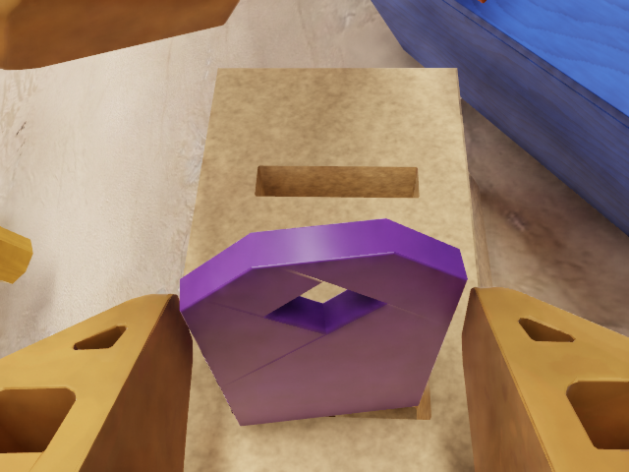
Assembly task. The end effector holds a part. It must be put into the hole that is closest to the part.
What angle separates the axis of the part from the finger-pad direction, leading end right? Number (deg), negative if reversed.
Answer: -2
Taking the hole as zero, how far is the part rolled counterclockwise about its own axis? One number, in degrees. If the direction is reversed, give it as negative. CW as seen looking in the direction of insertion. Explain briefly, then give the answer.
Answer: Across its leading end, its midline runs from (238, 414) to (416, 393)
Matched to the hole, that would run from (239, 401) to (418, 407)
So it's rolled about 8° counterclockwise
Answer: +8
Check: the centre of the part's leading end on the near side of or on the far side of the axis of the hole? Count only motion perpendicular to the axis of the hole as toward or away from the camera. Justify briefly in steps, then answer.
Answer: Leading end at (328, 404), hole at (330, 393)
Gap along the axis ≈ 1.4 mm
Pushed straight in, it lands at (328, 405)
Its miss has a component of 12.1 px to the near side
Scale that way ≈ 4.89 px/mm
Offset = 12.1 / 4.89 = 2.5 mm
Answer: near side
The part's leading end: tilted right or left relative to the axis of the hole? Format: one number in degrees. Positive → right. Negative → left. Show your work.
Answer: Leading end at (328, 404)
50 mm back along its center line: (323, 293)
If it were straight, that would be at (319, 300)
The difference has a component of 3.9 px right
At about 7.63 px/mm, that's 3.9 / 7.63 = 0.5 mm
Its tail end leans asin(0.5 / 50) = 1° that way, so its leading end points left
Answer: -1
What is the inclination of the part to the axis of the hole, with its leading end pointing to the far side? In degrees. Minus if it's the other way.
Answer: -1
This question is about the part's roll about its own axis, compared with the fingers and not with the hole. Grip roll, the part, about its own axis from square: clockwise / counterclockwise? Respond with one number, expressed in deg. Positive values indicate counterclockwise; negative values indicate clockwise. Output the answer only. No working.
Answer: +7
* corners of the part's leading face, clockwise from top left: (238, 401), (414, 381), (419, 406), (239, 426)
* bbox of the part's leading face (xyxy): [238, 381, 419, 426]
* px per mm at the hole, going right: 4.9
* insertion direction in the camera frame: [0.04, 0.51, 0.86]
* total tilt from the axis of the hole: 1 degree
